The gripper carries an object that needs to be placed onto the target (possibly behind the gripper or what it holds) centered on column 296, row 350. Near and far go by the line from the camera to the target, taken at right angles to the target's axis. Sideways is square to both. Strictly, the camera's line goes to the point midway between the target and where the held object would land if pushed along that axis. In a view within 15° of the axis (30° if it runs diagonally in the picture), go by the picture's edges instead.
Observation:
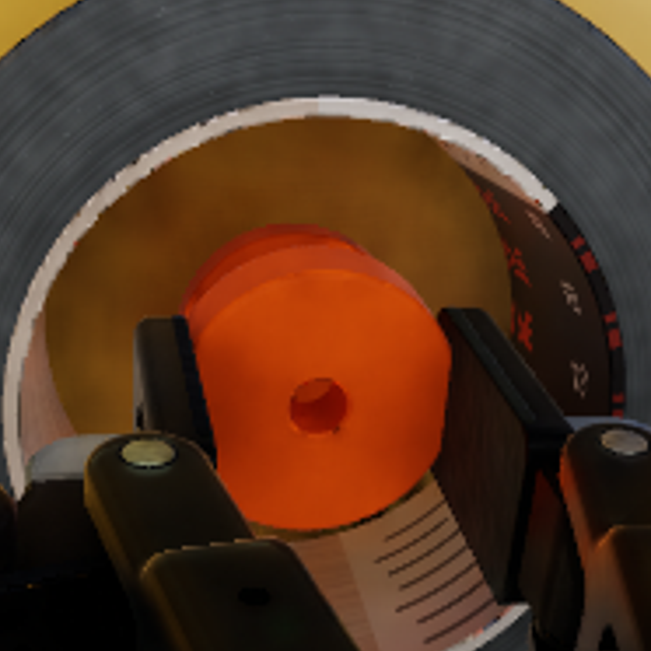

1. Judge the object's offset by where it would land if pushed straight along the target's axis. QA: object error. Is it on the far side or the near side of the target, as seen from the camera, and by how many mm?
Near side, 5.2 mm
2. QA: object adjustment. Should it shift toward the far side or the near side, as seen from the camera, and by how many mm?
Far side, 5.2 mm
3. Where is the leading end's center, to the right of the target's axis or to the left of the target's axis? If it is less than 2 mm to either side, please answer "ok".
ok
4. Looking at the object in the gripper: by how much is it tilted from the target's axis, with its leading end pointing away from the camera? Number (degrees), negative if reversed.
-9.0
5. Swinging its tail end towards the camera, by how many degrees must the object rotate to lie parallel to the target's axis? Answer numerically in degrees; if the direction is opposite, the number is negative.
9.0
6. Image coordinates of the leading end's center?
(305, 374)
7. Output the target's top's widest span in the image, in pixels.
237 px
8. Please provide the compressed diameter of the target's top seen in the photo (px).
226 px
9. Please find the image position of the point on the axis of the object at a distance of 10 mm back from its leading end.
(319, 408)
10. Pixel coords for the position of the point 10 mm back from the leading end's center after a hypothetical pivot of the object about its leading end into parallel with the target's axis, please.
(315, 397)
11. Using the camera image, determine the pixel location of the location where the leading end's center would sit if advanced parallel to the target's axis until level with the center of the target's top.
(282, 321)
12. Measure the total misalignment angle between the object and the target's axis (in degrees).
9.0°
